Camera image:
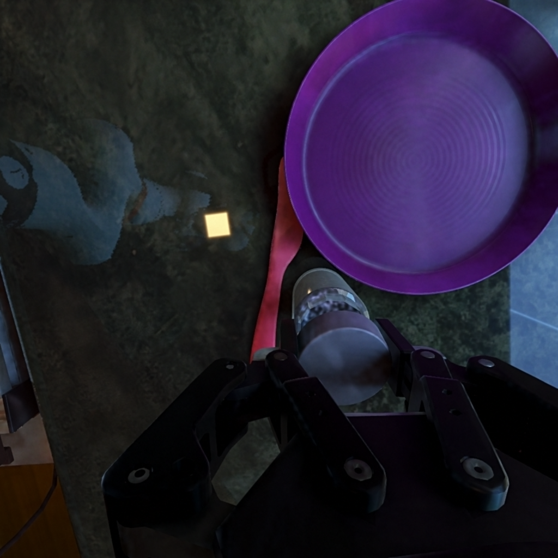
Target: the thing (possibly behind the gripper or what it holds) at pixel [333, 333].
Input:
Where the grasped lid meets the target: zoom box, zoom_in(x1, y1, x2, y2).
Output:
zoom_in(270, 260, 410, 400)
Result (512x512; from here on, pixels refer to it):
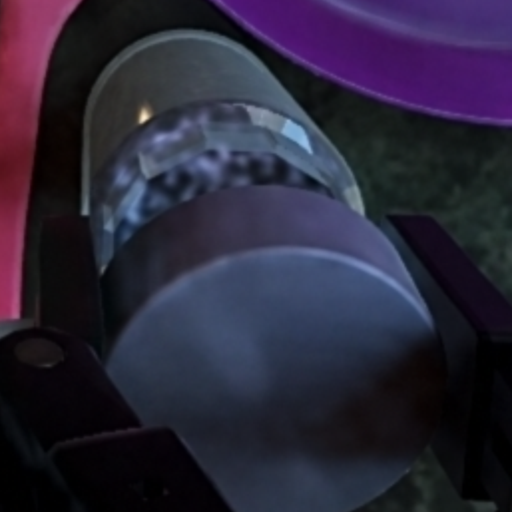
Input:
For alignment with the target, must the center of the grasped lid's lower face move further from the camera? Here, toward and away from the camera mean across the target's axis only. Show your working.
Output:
Leading end at [249, 326], target at [232, 269]
Gap along the axis ≈ 7.7 mm
Pushed straight on, it lands at [241, 304]
Its miss has a component of 36.5 px further from the camera
Scale that way ≈ 6.93 px/mm
Offset = 36.5 / 6.93 = 5.3 mm
Answer: no
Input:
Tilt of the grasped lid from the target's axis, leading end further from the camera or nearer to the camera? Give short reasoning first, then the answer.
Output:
Leading end at [249, 326]
10 mm back along its center line: [263, 374]
If it were straight, that would be at [259, 357]
The difference has a component of 18.5 px further from the camera
At about 7.64 px/mm, that's 18.5 / 7.64 = 2.4 mm
Its back end leans asin(2.4 / 10) = 14° that way, so its leading end points nearer to the camera
Answer: nearer
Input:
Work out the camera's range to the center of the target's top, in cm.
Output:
16.6 cm
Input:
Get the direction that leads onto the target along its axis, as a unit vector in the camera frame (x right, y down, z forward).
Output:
[0.05, -0.17, 0.98]
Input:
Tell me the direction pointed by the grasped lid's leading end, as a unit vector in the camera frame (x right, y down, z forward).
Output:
[-0.01, -0.40, 0.92]
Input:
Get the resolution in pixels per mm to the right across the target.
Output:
7.3
